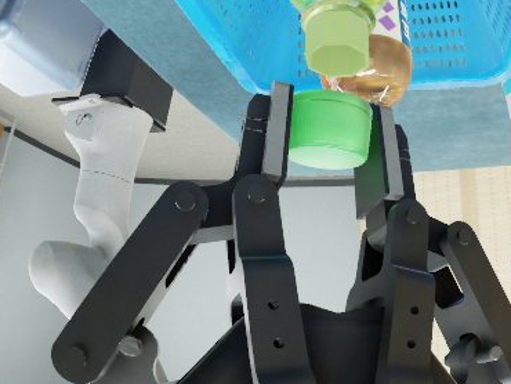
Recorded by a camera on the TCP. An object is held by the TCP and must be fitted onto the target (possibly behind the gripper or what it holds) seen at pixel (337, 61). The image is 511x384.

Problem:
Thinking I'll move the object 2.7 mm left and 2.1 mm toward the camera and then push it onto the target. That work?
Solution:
Not yet. That move goes the wrong way. Swing the object's rear end 3° right, pivoting on its leading end. Move the object 2.7 mm right and 2.1 mm toward the camera. Then slide it straight on.

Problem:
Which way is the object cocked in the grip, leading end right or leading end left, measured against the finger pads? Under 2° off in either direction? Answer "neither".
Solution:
neither
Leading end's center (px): (328, 108)
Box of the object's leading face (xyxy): [286, 88, 372, 125]
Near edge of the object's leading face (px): (329, 89)
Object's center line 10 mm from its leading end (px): (326, 135)
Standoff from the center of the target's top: 18.6 mm
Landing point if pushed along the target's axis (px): (330, 64)
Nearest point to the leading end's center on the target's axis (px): (336, 106)
